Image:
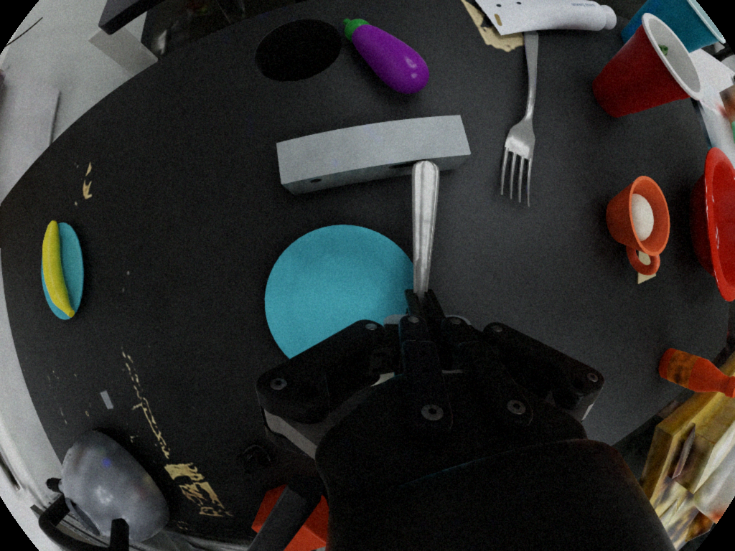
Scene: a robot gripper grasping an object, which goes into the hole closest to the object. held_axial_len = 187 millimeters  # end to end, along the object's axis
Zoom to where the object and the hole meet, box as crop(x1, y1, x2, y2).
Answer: crop(340, 140, 500, 300)
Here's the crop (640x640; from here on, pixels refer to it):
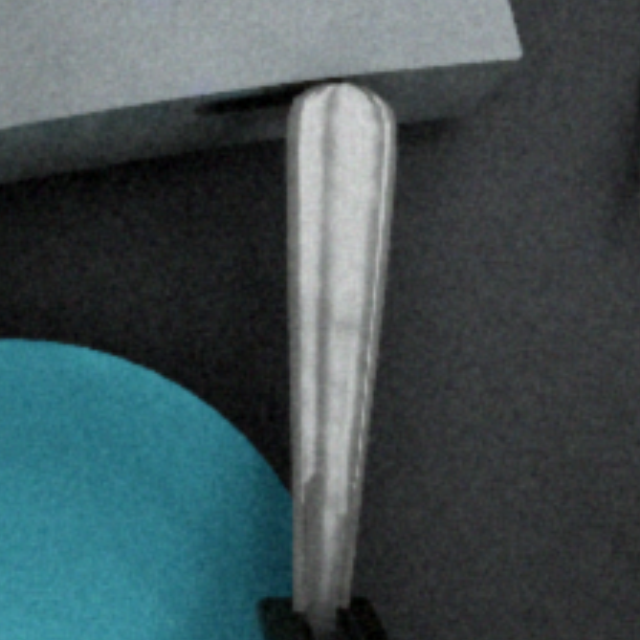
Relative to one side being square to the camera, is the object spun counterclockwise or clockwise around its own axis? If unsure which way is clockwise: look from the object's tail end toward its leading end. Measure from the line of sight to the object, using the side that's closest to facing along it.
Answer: clockwise
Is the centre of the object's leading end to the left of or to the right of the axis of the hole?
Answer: right
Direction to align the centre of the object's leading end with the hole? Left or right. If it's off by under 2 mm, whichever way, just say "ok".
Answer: left
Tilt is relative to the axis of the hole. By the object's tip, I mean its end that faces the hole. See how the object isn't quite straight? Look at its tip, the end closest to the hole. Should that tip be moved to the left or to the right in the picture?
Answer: Left
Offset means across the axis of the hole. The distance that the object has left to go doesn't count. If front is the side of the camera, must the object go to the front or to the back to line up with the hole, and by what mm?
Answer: To the back, 7.4 mm.
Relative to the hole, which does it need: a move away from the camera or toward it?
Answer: away
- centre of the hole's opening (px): [274, 99]
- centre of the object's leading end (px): [343, 84]
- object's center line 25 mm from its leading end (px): [338, 255]
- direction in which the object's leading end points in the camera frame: [0.05, -0.99, -0.10]
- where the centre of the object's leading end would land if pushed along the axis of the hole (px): [340, 71]
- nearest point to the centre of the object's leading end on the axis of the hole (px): [276, 112]
